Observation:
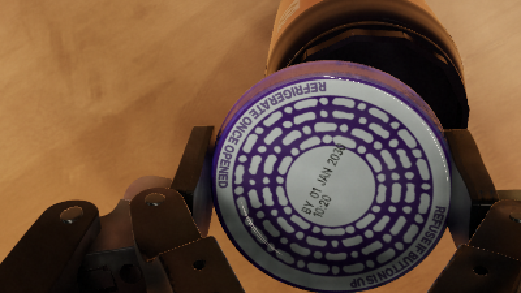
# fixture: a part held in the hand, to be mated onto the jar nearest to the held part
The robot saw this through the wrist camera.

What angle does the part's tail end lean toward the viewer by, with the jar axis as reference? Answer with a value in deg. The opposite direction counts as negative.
1

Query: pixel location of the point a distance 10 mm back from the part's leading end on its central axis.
[330, 190]

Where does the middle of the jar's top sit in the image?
[371, 125]

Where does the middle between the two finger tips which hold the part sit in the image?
[328, 145]

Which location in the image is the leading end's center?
[329, 173]

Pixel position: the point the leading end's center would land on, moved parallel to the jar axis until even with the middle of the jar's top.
[327, 138]

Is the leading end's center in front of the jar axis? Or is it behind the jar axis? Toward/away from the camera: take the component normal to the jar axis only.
Behind

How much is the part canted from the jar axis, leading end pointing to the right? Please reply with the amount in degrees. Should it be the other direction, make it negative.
0

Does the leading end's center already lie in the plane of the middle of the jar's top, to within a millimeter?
No
